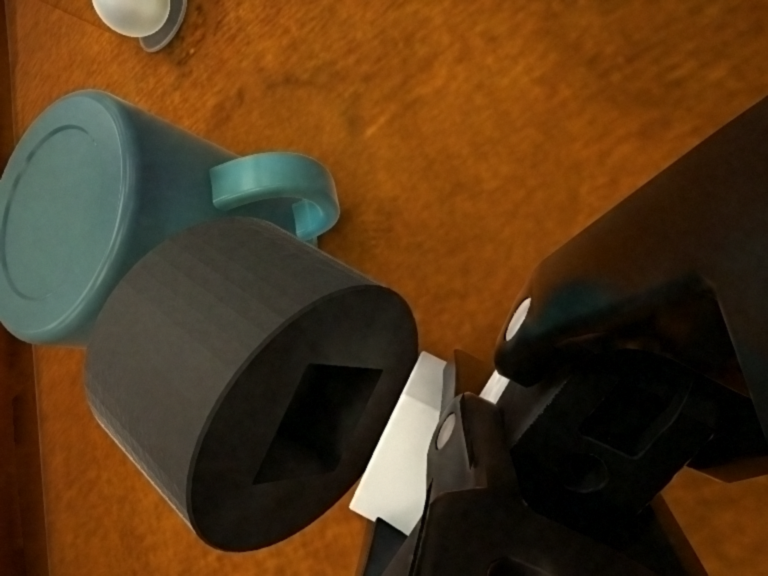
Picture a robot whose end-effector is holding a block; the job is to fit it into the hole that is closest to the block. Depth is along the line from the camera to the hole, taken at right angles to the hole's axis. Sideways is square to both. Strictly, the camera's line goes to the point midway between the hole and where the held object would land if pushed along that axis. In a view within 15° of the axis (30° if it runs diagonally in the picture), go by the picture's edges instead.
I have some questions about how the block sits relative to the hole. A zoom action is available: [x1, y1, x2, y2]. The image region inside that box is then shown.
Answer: [140, 196, 520, 576]
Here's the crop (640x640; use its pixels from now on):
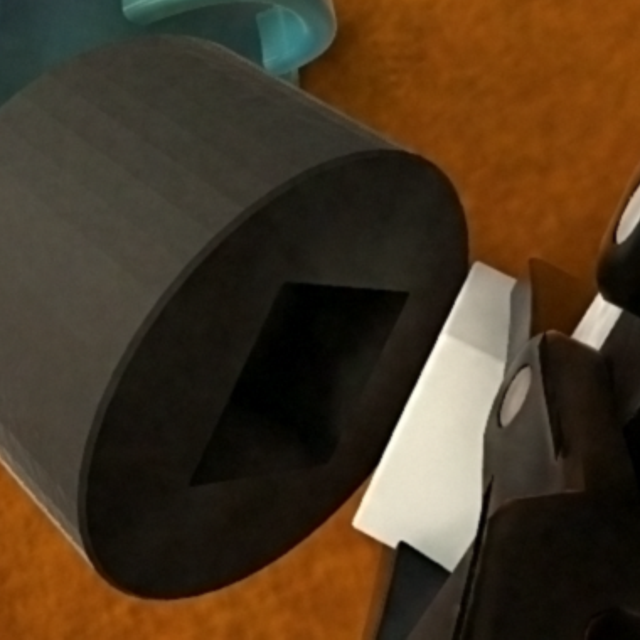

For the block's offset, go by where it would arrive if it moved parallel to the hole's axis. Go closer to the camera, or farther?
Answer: Closer.

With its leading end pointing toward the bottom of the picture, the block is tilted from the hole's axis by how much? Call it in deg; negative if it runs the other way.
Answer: 10

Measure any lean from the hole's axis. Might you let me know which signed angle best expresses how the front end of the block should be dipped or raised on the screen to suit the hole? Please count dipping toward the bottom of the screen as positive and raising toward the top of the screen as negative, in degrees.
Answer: -10°

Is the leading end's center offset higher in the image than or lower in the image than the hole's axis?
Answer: Higher

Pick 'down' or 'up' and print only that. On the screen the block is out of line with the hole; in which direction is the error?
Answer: up

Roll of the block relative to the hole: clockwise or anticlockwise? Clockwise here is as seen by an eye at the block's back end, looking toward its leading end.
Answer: Anticlockwise

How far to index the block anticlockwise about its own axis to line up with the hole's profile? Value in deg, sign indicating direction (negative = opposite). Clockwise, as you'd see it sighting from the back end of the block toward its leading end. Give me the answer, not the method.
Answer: -10

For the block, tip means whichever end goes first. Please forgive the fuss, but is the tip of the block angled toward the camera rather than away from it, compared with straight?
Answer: Yes

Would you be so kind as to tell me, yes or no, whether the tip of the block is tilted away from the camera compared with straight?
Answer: No

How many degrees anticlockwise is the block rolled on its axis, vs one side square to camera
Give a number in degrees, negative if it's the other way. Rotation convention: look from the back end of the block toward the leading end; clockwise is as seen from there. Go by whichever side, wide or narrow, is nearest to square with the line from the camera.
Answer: 27

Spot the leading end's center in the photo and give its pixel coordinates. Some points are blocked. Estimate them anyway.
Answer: [417, 383]

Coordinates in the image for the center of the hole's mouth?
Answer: [307, 382]

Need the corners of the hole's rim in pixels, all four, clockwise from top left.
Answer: [283, 281], [410, 292], [327, 464], [187, 487]

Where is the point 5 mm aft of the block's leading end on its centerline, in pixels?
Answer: [457, 403]

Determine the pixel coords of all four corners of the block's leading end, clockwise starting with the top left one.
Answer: [476, 258], [442, 333], [349, 527], [398, 421]

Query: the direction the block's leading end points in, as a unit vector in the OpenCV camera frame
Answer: [-0.90, -0.43, 0.10]

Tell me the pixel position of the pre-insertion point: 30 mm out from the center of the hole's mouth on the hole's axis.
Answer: [509, 542]

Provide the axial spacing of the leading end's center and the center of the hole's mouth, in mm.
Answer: 11.0

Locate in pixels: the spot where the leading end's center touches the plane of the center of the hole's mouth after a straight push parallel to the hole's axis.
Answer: [349, 333]
